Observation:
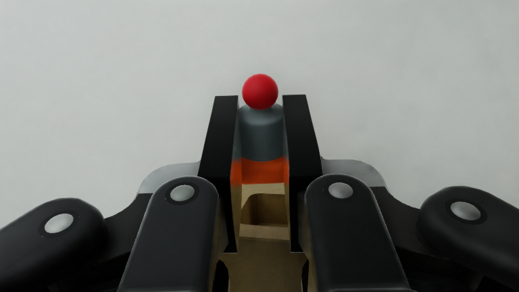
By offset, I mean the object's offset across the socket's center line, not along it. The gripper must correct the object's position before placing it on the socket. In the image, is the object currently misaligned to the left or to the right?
To the left
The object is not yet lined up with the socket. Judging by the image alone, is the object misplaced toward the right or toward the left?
Toward the left
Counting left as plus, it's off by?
3.7 mm
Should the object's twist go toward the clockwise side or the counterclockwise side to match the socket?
clockwise
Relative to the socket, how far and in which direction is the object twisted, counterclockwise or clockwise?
It's twisted 12° counterclockwise.
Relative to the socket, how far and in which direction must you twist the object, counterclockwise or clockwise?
Twist it 12° clockwise.
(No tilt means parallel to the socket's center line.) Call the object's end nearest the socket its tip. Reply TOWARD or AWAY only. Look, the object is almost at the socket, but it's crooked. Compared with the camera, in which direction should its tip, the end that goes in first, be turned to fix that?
TOWARD
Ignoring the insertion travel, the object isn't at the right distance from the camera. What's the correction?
Move it farther from the camera.
